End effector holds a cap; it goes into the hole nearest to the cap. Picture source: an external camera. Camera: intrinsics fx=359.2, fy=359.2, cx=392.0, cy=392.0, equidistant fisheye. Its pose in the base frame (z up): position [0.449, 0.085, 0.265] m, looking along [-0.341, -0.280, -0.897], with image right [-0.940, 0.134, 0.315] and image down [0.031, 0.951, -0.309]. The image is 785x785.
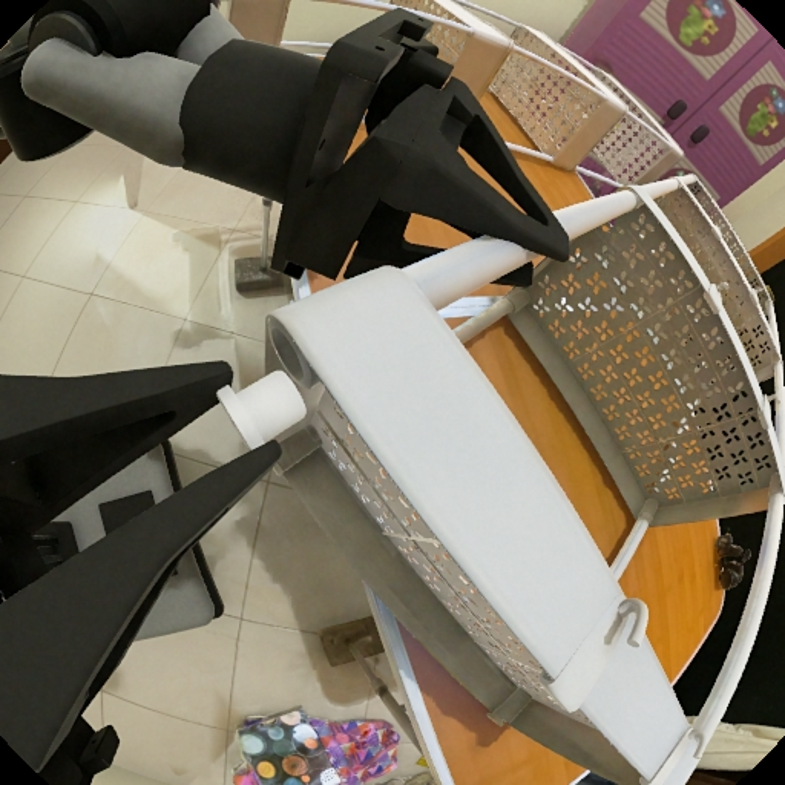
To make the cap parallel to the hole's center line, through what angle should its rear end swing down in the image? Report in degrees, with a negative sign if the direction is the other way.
0.0

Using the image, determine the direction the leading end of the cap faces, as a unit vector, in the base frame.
[-0.87, -0.50, 0.01]

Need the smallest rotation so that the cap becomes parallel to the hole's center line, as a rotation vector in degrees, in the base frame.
[0, -1, 0]

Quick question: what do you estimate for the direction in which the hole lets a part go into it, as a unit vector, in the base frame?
[-0.87, -0.50, 0.00]

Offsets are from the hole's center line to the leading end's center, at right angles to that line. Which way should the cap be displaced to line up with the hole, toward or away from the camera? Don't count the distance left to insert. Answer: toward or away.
toward

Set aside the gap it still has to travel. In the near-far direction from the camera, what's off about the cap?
It's too far from the camera.

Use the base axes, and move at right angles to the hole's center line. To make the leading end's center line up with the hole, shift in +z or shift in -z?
+z

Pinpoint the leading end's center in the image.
(292, 392)

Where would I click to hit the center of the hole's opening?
(287, 354)

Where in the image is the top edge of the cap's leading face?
(279, 368)

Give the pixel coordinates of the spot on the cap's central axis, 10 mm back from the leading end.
(257, 414)

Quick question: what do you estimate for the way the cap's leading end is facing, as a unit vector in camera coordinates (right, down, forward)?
[0.75, -0.50, 0.42]

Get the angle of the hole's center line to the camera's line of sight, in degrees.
75.4

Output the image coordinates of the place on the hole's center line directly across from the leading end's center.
(277, 360)

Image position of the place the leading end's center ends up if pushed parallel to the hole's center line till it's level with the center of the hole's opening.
(301, 386)

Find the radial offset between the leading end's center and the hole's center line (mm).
9
